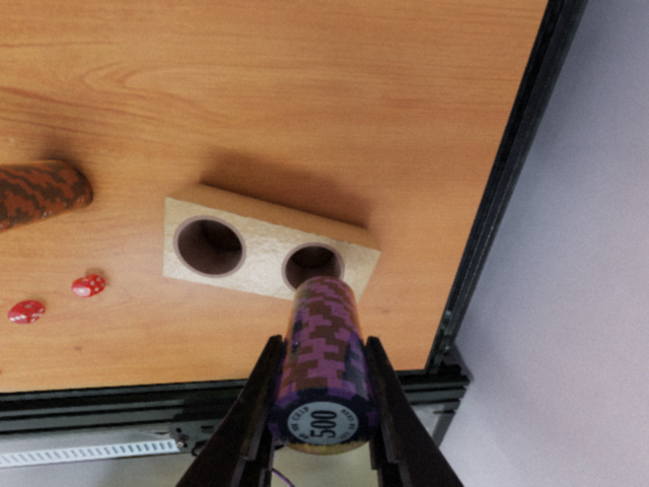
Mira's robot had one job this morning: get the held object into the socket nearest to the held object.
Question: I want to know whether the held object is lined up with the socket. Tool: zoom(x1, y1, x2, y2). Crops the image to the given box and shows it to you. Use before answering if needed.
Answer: zoom(230, 237, 480, 487)
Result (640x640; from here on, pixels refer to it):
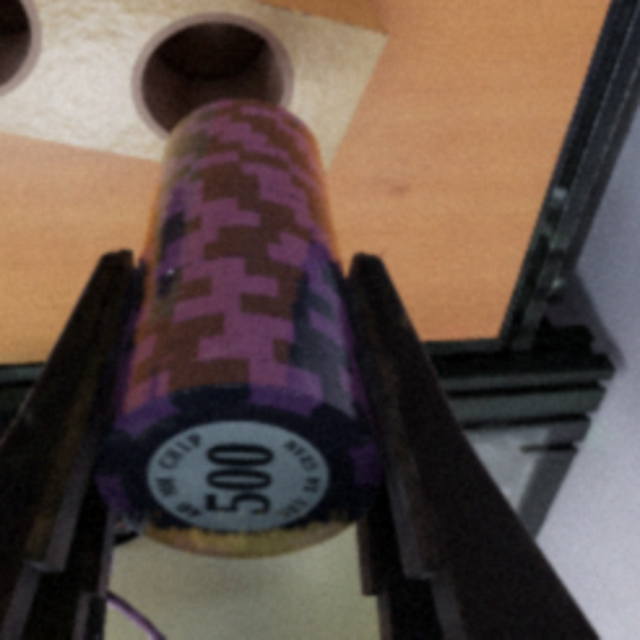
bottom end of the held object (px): (241, 167)
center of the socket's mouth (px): (213, 86)
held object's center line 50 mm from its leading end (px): (239, 353)
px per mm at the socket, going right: 3.3
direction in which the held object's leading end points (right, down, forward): [0.01, -0.39, 0.92]
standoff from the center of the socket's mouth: 36.9 mm
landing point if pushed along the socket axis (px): (231, 88)
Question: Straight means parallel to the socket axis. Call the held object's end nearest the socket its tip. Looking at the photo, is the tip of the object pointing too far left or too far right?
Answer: It's pointing too far right.
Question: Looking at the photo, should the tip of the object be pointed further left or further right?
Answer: It should be pointed further left.
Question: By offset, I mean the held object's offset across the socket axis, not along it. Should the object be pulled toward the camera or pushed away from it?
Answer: pulled
